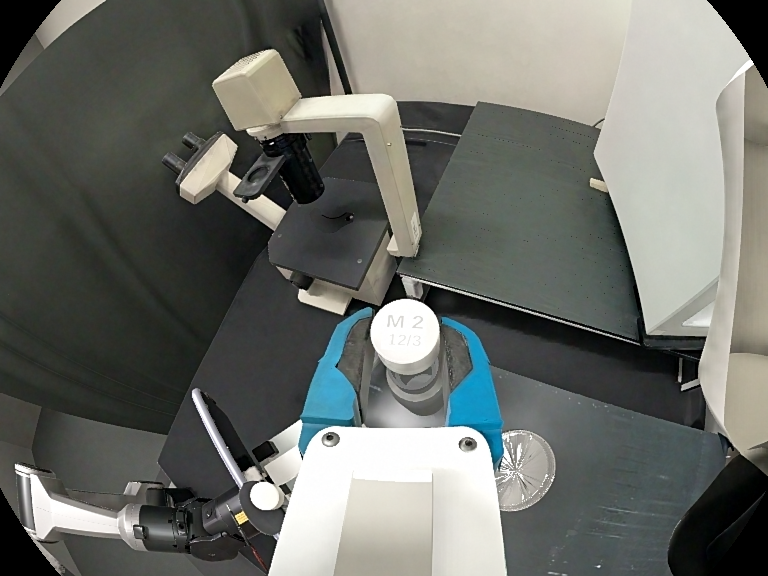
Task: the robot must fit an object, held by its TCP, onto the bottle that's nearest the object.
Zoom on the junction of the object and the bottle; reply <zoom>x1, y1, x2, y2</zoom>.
<zoom>320, 270, 470, 420</zoom>
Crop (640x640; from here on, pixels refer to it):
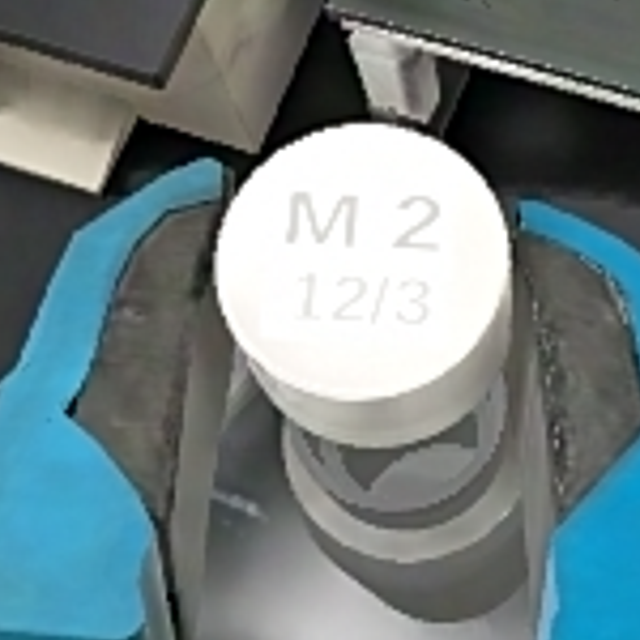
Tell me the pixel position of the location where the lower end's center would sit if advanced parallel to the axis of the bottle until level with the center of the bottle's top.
(384, 332)
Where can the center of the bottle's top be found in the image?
(394, 401)
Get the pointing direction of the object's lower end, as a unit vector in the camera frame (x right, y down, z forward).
[0.17, 0.46, 0.87]
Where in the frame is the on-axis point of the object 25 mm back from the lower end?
(361, 260)
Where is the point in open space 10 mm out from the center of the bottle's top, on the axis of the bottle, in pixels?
(388, 386)
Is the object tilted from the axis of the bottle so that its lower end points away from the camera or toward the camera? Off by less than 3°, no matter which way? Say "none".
none
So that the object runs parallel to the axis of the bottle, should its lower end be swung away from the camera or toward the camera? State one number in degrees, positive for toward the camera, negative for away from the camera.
0
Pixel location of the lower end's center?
(378, 314)
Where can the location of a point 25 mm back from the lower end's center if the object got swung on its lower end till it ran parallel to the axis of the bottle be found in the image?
(358, 260)
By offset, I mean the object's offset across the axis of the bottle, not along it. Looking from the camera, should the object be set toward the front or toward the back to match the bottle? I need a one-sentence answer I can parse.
It should be set toward the front.
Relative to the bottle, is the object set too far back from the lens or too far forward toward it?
Too far back from the lens, 11.3 mm.
